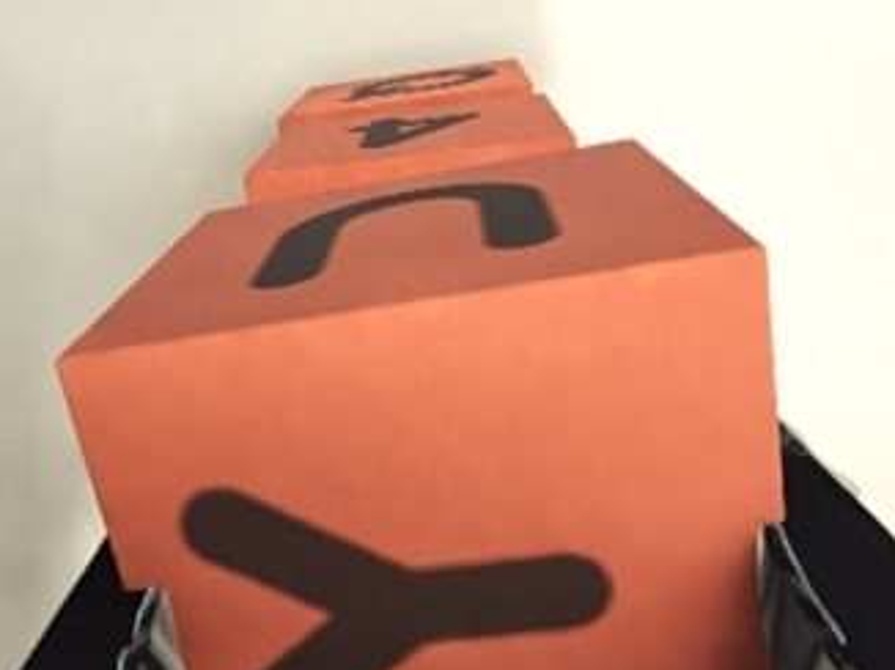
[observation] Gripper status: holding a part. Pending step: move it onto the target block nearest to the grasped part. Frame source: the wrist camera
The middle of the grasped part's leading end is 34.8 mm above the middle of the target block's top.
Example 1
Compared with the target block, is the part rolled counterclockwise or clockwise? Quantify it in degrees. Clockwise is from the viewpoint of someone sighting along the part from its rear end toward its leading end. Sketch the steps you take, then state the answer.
Across its leading end, its midline runs from [253, 405] to [656, 344]
Matched to the target block, that would run from [250, 395] to [657, 354]
So it's rolled about 3° counterclockwise
Answer: counterclockwise, 3°
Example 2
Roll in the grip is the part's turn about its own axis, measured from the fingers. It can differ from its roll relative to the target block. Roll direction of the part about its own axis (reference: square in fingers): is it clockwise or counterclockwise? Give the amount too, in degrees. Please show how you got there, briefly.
Across its leading end, its midline runs from [253, 405] to [656, 344]
Square in the fingers, that would run from [252, 400] to [657, 349]
So it's rolled about 1° counterclockwise
Answer: counterclockwise, 1°
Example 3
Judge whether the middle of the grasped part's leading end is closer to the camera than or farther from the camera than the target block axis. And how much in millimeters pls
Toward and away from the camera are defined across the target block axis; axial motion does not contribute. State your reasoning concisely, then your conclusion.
Leading end at [450, 375], target block at [426, 314]
Gap along the axis ≈ 34.8 mm
Pushed straight on, it lands at [449, 288]
Its miss has a component of 26.9 px closer to the camera
Scale that way ≈ 6.2 px/mm
Offset = 26.9 / 6.2 = 4.3 mm
Answer: closer, 4.3 mm
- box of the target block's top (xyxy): [240, 133, 598, 471]
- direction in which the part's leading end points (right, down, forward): [0.05, -0.34, 0.94]
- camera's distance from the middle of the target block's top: 15.8 cm
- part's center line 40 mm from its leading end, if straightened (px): [452, 557]
